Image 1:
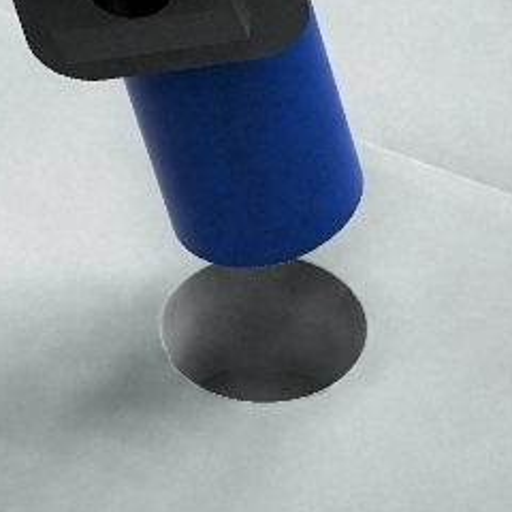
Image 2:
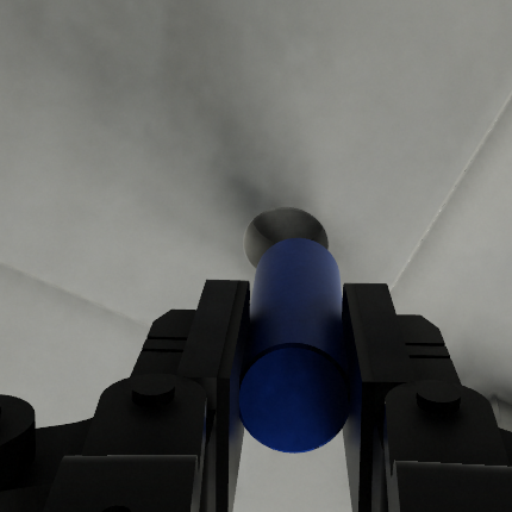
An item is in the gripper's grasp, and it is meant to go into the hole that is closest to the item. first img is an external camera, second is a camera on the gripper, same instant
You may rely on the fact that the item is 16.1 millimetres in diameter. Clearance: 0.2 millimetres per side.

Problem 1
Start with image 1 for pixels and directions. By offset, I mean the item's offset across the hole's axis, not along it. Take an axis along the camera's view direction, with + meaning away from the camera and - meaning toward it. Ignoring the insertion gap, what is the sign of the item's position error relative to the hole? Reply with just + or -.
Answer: +

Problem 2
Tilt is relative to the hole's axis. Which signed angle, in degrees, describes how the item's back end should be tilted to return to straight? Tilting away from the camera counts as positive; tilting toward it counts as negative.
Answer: -2°

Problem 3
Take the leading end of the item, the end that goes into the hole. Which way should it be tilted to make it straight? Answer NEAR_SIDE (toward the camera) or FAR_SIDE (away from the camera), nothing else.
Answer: FAR_SIDE

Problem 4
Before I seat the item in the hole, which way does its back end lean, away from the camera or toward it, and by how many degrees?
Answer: Away from the camera, by 2 degrees.

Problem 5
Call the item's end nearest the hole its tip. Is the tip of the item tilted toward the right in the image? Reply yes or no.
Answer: yes
